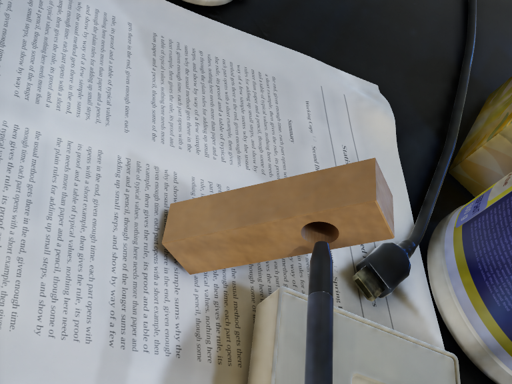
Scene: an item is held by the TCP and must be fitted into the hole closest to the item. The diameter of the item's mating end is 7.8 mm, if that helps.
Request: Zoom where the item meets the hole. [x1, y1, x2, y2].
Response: [250, 190, 380, 320]
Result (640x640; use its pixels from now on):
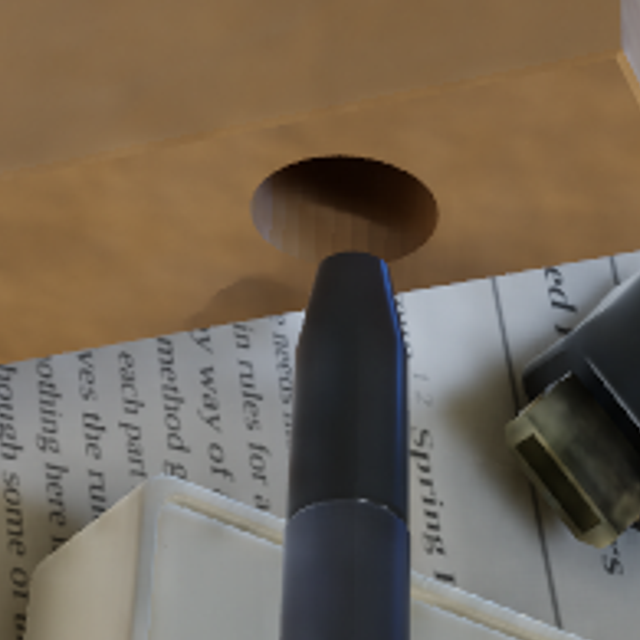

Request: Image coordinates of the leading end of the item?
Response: (353, 261)

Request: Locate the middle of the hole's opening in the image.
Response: (344, 212)

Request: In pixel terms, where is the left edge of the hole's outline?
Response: (249, 208)

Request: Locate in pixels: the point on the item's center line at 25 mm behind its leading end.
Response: (346, 577)

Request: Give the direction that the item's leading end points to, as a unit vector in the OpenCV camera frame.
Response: [0.08, -0.77, 0.63]

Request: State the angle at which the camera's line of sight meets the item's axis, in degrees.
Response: 55 deg

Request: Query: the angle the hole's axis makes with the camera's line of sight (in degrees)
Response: 53 deg

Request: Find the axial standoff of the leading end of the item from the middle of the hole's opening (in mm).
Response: 5.5 mm

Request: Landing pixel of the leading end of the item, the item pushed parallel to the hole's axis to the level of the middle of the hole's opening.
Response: (356, 197)

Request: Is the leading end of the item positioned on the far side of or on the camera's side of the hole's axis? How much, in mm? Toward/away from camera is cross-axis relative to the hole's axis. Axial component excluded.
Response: camera's side, 1.9 mm

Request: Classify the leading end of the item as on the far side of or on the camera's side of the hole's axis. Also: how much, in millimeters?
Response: camera's side, 1.9 mm

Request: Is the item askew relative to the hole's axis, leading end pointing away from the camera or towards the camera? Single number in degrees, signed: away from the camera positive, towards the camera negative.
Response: 0

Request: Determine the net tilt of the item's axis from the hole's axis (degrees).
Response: 1 deg
